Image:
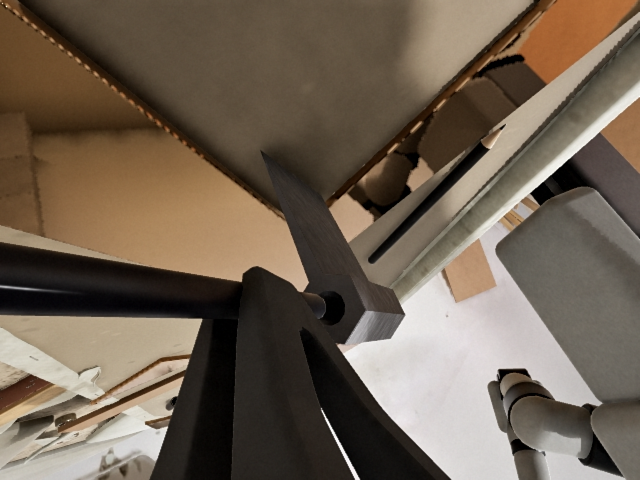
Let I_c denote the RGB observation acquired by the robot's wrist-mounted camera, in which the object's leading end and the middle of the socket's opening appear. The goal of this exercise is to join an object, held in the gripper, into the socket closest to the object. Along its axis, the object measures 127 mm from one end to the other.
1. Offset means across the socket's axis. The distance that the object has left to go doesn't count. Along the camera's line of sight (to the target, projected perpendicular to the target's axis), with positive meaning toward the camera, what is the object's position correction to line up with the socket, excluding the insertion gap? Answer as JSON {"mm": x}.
{"mm": -2.9}

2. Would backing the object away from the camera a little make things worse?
No
